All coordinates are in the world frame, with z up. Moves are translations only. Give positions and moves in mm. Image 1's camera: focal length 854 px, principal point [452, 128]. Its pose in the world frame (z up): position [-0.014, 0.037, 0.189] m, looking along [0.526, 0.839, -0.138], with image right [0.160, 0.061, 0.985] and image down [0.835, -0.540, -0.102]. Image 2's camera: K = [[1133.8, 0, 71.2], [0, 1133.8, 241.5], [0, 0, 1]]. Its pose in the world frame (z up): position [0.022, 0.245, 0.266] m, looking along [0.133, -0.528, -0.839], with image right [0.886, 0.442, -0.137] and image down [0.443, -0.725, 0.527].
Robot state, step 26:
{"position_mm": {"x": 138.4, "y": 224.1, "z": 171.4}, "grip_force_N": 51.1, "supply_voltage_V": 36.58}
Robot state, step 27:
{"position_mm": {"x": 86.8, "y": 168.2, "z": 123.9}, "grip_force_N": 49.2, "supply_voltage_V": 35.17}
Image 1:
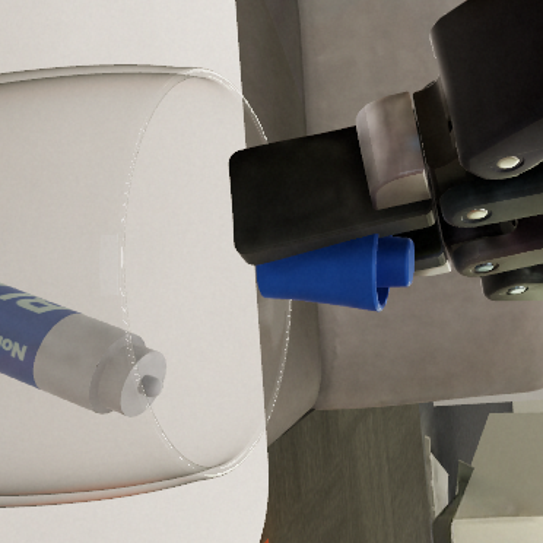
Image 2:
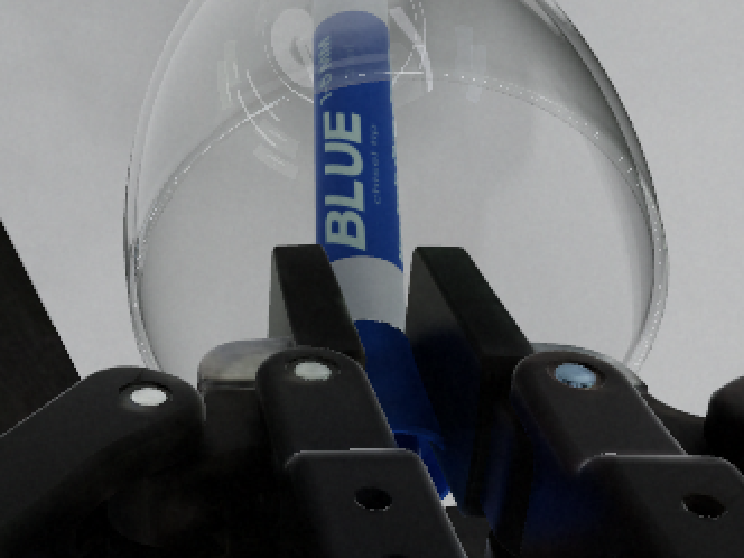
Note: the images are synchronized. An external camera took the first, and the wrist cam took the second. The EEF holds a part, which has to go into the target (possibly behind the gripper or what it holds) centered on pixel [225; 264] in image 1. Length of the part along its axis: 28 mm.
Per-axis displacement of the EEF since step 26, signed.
{"x": -51.6, "y": -55.9, "z": -47.5}
